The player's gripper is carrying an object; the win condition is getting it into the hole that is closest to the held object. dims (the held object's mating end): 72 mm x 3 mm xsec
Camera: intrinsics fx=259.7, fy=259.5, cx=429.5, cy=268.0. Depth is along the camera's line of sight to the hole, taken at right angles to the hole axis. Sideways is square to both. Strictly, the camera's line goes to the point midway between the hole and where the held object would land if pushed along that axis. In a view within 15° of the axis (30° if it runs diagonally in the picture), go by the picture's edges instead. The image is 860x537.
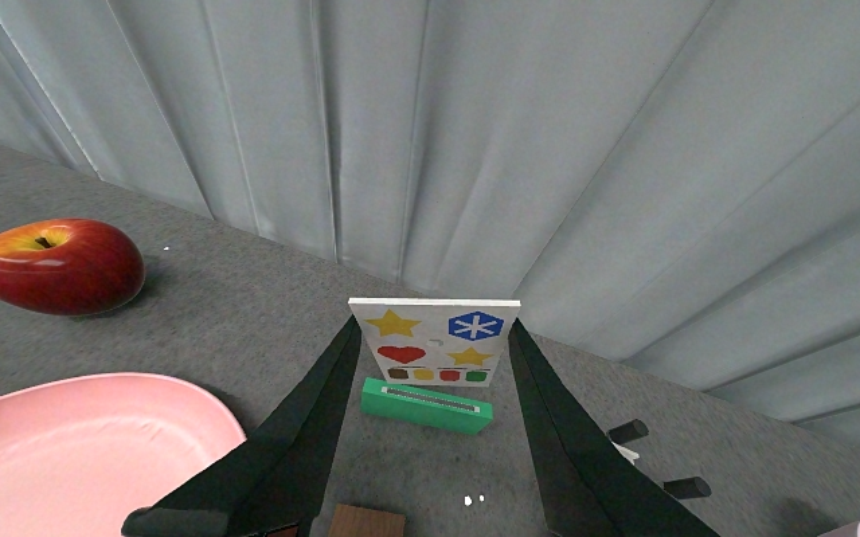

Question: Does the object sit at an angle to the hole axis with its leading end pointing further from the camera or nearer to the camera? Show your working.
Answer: Leading end at (437, 383)
50 mm back along its center line: (435, 354)
If it were straight, that would be at (456, 348)
The difference has a component of 15.0 px nearer to the camera
At about 1.49 px/mm, that's 15.0 / 1.49 = 10.1 mm
Its back end leans asin(10.1 / 50) = 12° that way, so its leading end points further from the camera
Answer: further
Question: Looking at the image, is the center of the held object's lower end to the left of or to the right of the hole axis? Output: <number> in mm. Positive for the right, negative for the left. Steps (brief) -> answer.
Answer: Leading end at (437, 383), hole at (431, 399)
Gap along the axis ≈ 32.7 mm
Pushed straight in, it lands at (428, 399)
Its miss has a component of 2.6 px to the left
Scale that way ≈ 1.29 px/mm
Offset = 2.6 / 1.29 = 2.0 mm
Answer: -2.0
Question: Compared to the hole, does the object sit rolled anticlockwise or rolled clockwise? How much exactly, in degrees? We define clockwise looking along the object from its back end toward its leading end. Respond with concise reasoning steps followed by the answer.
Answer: Across its leading end, its midline runs from (388, 381) to (487, 385)
Matched to the hole, that would run from (389, 377) to (487, 389)
So it's rolled about 5° anticlockwise
Answer: anticlockwise, 5°
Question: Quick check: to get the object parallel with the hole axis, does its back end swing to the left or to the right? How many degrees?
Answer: right, 10°
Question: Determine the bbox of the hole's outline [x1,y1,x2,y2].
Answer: [386, 387, 474, 411]
